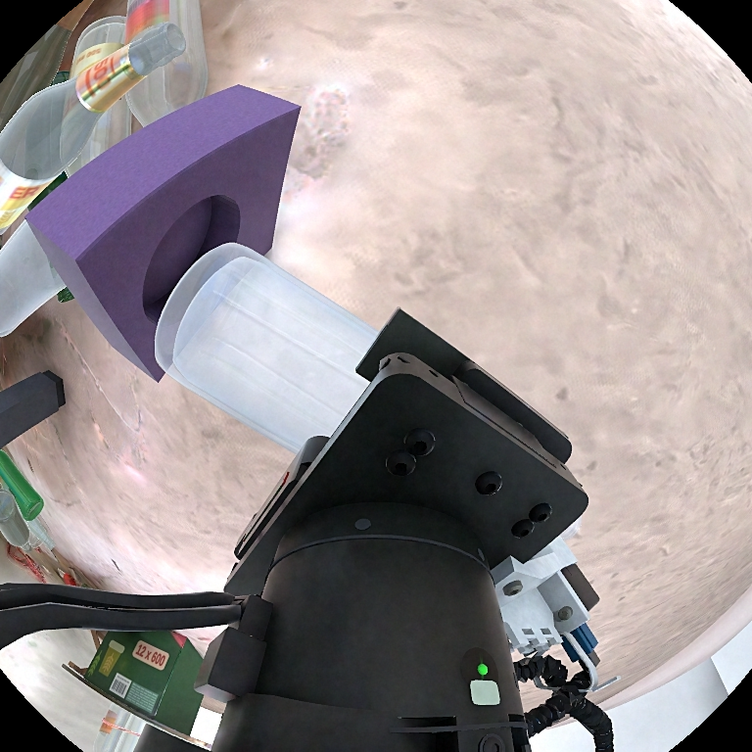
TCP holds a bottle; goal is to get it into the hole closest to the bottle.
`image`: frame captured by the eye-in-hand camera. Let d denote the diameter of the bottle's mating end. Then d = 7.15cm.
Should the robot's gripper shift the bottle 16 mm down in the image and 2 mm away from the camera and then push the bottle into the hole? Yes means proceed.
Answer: No. That move goes the wrong way. Swing the bottle's rear end 4° towards the camera, pivoting on its leading end. Shift the bottle 16 mm up in the image and 2 mm away from the camera. Then push it straight in.
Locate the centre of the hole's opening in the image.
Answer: (195, 262)
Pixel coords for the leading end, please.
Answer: (196, 303)
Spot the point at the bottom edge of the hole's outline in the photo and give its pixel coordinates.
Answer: (158, 326)
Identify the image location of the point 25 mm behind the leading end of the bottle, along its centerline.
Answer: (236, 329)
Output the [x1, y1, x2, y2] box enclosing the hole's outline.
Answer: [142, 195, 240, 326]
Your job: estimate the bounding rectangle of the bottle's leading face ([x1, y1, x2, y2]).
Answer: [152, 242, 236, 361]
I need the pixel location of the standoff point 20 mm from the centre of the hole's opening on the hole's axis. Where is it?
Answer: (224, 280)
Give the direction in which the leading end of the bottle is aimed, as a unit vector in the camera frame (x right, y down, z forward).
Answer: [-0.82, -0.53, -0.21]
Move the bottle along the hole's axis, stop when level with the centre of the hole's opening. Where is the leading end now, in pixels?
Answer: (176, 290)
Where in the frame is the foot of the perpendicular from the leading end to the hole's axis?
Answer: (215, 275)
